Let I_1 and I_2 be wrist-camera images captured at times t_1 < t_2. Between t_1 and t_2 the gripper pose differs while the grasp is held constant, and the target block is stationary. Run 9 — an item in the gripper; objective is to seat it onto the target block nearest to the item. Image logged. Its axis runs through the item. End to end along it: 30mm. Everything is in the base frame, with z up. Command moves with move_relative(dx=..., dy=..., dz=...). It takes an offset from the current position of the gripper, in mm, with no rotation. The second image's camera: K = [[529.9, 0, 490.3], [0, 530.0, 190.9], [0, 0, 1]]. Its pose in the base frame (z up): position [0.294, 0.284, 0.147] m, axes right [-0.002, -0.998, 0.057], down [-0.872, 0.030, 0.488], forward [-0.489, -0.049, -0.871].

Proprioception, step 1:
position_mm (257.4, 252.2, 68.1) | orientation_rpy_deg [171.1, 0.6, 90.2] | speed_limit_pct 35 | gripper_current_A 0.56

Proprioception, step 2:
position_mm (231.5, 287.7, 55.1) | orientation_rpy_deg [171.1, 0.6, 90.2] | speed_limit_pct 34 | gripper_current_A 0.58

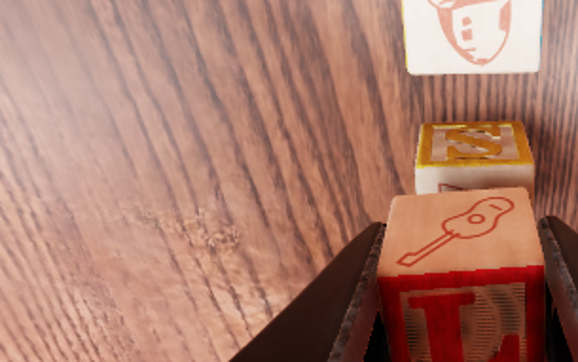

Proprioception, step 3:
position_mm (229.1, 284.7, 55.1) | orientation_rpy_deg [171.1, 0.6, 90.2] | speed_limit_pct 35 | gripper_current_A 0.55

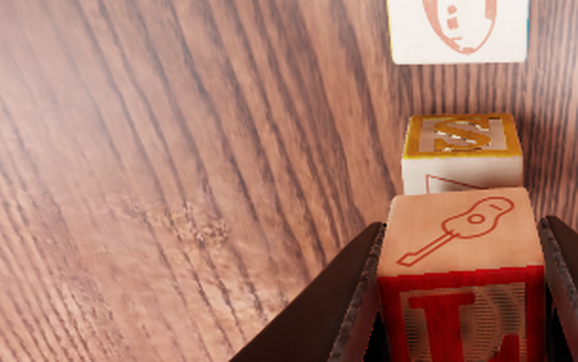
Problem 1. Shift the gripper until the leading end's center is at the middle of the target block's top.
move_relative(dx=1.6, dy=-0.2, dz=-13.2)
